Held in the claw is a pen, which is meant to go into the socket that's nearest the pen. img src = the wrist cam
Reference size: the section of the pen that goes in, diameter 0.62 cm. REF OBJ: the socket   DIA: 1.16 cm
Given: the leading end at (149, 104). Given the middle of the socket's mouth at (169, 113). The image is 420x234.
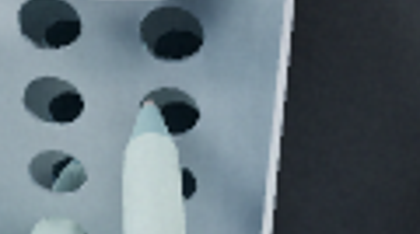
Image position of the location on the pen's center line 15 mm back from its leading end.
(151, 158)
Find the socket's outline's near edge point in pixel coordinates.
(174, 87)
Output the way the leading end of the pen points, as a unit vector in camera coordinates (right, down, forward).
[-0.07, -0.76, 0.65]
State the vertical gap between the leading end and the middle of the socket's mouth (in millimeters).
2.8
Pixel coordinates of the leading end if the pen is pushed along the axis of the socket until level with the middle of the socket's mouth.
(150, 96)
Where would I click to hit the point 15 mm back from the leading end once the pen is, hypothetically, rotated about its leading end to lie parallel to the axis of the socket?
(140, 154)
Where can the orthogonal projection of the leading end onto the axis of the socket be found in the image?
(168, 122)
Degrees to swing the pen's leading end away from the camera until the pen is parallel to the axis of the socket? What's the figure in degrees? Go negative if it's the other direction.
2
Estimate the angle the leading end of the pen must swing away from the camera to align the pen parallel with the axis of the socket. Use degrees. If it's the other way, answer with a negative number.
2
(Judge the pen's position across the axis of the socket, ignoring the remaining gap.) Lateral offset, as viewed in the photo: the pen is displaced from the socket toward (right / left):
Left
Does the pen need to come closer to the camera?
No.
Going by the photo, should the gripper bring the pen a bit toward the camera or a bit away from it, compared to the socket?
A bit away from the camera, 3.1 mm.
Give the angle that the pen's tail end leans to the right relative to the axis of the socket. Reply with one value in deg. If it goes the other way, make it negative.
8
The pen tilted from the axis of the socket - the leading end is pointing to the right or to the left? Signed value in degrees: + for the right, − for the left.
-8
